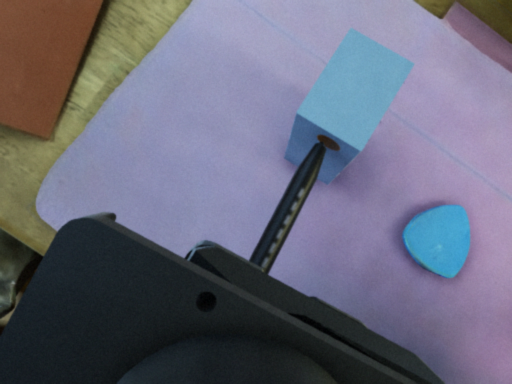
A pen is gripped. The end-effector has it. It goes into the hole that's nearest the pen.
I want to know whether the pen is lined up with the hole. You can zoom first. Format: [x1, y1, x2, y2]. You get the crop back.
[250, 110, 380, 240]
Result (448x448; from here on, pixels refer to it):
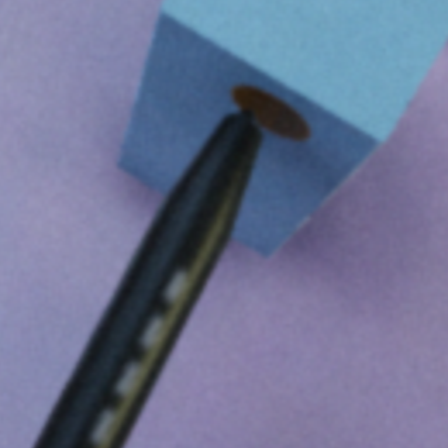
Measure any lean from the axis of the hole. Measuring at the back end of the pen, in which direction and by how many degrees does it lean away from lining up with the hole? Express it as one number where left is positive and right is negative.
-5°
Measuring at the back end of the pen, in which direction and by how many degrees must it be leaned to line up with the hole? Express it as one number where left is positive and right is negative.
+5°
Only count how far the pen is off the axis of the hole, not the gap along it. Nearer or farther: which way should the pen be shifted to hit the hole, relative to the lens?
Farther
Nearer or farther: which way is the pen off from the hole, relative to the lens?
Nearer
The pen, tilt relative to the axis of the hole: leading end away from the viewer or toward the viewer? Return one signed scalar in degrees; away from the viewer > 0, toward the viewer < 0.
-3
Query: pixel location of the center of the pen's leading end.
(252, 108)
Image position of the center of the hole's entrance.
(270, 113)
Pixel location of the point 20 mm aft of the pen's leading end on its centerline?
(184, 240)
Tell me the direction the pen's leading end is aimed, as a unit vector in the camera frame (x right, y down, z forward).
[0.46, -0.88, 0.09]
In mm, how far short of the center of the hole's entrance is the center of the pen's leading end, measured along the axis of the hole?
1 mm
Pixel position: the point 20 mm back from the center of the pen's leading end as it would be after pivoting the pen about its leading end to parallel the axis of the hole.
(174, 232)
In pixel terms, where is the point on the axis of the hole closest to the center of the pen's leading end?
(264, 121)
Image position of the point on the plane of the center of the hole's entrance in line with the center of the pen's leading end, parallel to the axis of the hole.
(258, 99)
